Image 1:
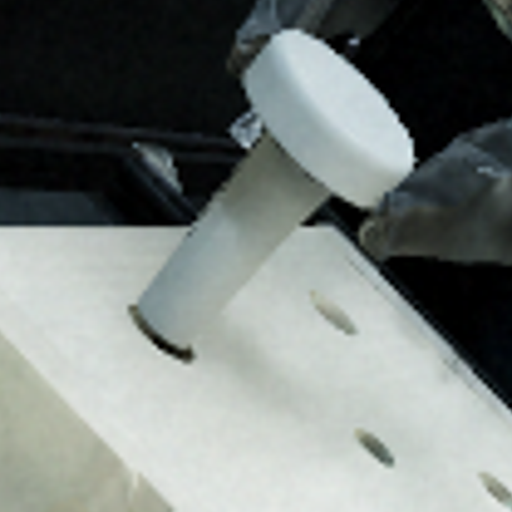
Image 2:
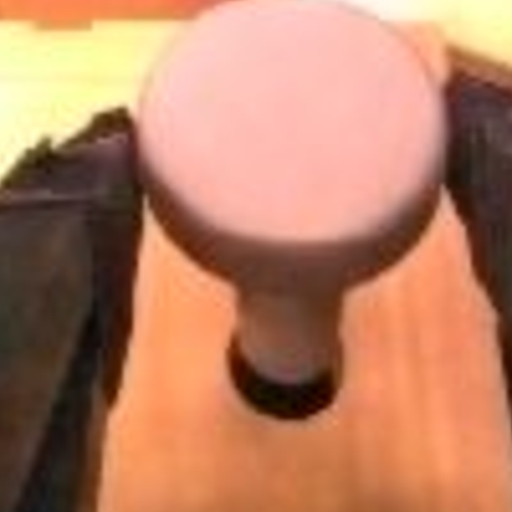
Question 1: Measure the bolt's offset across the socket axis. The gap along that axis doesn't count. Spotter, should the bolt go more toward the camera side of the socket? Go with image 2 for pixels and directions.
Yes

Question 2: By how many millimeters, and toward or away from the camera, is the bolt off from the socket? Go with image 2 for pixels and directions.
2.3 mm away from the camera.

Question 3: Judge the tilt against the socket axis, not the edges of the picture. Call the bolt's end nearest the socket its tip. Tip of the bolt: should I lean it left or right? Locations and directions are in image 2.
Left.

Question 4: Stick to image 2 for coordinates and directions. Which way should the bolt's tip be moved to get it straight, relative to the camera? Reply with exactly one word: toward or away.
away

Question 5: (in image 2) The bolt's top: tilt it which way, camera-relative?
Toward the camera.
